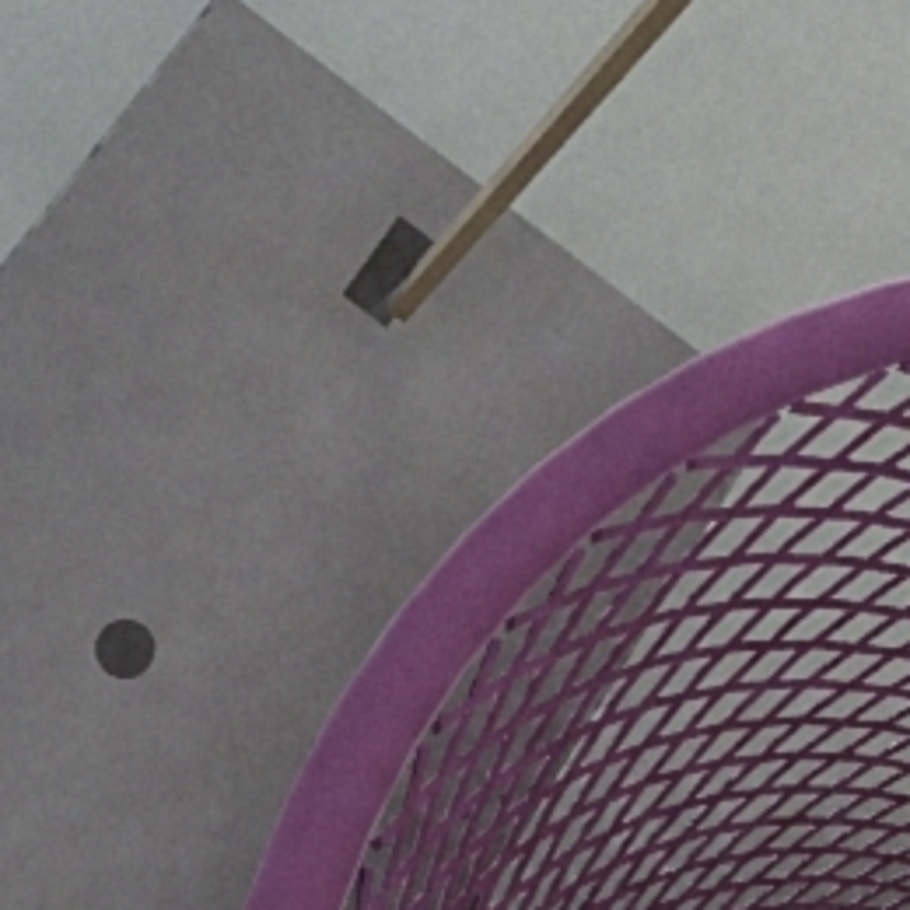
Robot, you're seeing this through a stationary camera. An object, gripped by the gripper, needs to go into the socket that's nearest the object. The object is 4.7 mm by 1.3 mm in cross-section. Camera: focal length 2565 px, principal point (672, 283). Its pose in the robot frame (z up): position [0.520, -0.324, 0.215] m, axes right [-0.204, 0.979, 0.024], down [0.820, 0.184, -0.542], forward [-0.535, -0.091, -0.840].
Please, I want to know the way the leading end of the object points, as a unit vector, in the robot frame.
[-0.07, -0.40, -0.91]
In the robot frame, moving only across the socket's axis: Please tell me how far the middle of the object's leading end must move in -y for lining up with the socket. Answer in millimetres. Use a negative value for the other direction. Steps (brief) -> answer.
Move right ≈ -0.2 mm, along [-0.30, 0.89, -0.35]
Move down in the image ≈ -2.5 mm, along [0.94, 0.20, -0.29]
y: -0.2 × 0.89 + -2.5 × 0.2 = -0.7 mm
Answer: 0.7
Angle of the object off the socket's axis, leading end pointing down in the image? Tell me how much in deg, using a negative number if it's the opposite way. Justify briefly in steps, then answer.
Leading end at (405, 298)
30 mm back along its center line: (572, 108)
If it were straight, that would be at (564, 166)
The difference has a component of 59.8 px up in the image
At about 16.85 px/mm, that's 59.8 / 16.85 = 3.5 mm
Its tail end leans asin(3.5 / 30) = 7° that way, so its leading end points down in the image
Answer: 7
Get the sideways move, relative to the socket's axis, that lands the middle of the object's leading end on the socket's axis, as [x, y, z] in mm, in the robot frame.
[-2.3, -0.7, 0.8]
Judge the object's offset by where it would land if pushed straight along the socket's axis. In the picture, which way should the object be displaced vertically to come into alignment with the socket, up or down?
Up
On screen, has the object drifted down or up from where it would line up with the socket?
Down
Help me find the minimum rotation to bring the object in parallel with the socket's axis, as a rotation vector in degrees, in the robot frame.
[-1, 6, -3]
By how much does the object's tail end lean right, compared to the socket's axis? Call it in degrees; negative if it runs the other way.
1
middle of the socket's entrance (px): (393, 271)
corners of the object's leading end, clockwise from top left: (414, 266), (430, 277), (397, 331), (380, 320)
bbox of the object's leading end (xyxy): [380, 266, 430, 331]
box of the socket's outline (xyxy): [341, 214, 443, 328]
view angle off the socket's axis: 23°
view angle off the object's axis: 28°
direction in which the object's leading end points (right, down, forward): [-0.40, 0.36, 0.84]
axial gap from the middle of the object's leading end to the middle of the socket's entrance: 2.5 mm
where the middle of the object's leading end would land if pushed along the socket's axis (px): (395, 307)
